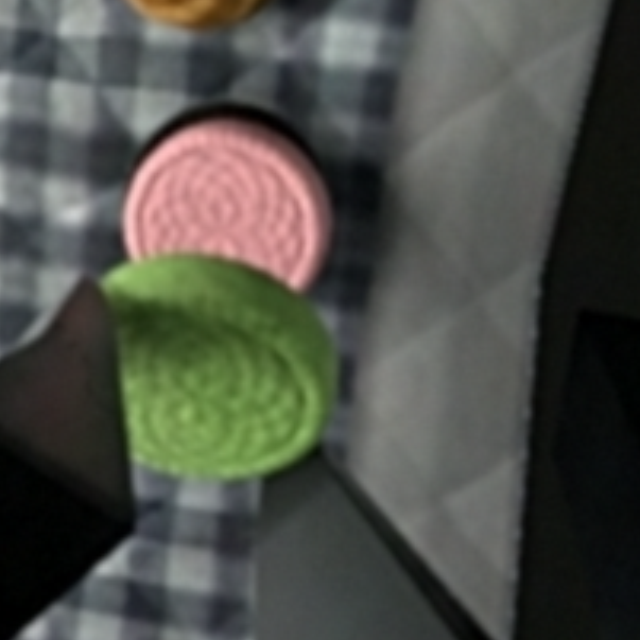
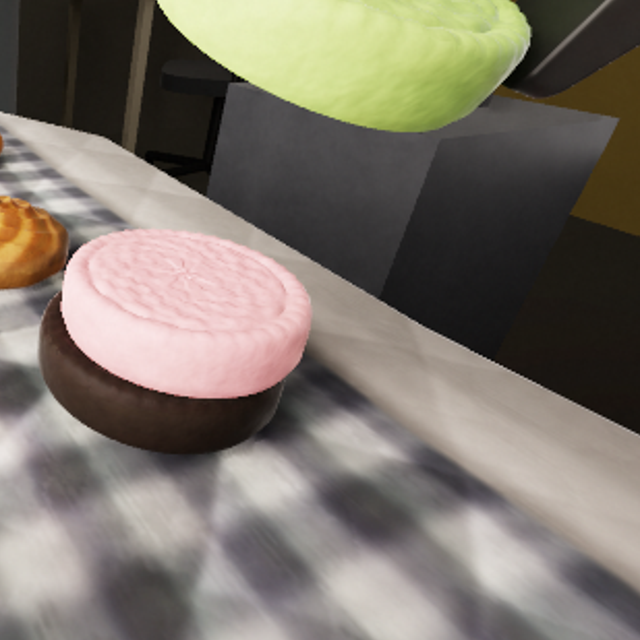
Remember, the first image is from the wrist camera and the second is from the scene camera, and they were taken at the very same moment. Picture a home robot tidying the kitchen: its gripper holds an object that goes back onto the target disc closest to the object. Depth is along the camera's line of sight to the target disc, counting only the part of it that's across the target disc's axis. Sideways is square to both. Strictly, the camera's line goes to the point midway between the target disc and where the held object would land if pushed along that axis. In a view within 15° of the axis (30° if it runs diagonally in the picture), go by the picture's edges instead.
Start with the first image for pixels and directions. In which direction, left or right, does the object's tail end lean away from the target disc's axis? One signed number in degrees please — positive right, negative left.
11
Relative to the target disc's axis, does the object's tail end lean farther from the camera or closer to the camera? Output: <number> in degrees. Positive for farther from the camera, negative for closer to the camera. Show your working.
If it were straight, the object would be seen about 25° from end-on
It's seen about 48° from end-on
Its tail end leans 48 - 25 = 23° farther from the camera, so its leading end points closer to the camera
Answer: 23
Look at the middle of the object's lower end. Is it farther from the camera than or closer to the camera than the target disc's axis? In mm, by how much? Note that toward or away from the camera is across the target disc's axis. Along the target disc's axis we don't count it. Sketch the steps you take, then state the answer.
The first image: leading end at (205, 347), target disc at (222, 231)
The second image: leading end at (302, 31), target disc at (184, 273)
Let g be the gap along the axis, d the offset away from the first image's camera, and s the offset to the right in the first image
s ≈ 6.9 mm
In the first image it looks 16.9 mm out along the axis: 0.32 g + 0.95 d - 0.05 s = 16.9
In the second image it looks 33.1 mm out along the axis: 0.89 g - 0.42 d + 0.17 s = 33.1
Solving: g = 38.3 mm, d = 5.2 mm
Answer: farther, 5.2 mm
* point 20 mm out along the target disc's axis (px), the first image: (203, 263)
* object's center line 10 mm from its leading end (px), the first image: (195, 397)
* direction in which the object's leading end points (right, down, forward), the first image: [0.15, -0.56, 0.81]
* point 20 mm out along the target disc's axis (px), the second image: (207, 157)
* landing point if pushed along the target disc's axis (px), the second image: (237, 289)
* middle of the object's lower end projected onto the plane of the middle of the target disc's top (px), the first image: (242, 271)
